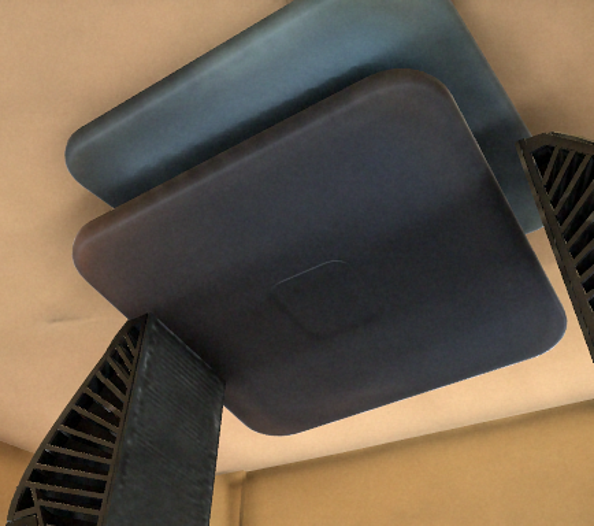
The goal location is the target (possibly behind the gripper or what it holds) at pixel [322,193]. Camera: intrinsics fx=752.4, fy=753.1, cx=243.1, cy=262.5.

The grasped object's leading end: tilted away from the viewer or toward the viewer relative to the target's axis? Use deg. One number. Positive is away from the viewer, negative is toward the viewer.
12
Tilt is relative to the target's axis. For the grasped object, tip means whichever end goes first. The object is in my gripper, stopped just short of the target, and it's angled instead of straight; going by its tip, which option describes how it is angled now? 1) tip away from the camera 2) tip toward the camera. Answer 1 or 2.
1
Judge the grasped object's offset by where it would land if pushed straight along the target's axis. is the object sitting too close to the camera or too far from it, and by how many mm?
too far from the camera, 11.9 mm
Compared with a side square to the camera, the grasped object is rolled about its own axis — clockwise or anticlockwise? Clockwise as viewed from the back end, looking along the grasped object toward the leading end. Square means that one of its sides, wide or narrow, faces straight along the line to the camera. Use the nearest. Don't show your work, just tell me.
anticlockwise
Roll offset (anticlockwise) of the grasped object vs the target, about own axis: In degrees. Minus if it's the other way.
-3
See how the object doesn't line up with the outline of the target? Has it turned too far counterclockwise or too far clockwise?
clockwise
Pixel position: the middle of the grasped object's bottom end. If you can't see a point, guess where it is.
(325, 289)
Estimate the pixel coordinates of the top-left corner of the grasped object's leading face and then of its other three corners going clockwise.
(51, 240), (426, 45), (577, 334), (264, 436)
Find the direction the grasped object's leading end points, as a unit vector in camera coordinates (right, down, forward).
[0.04, -0.69, 0.72]
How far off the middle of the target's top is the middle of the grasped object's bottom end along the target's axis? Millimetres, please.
14.3 mm
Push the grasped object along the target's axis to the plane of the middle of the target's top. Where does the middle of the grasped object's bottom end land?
(321, 230)
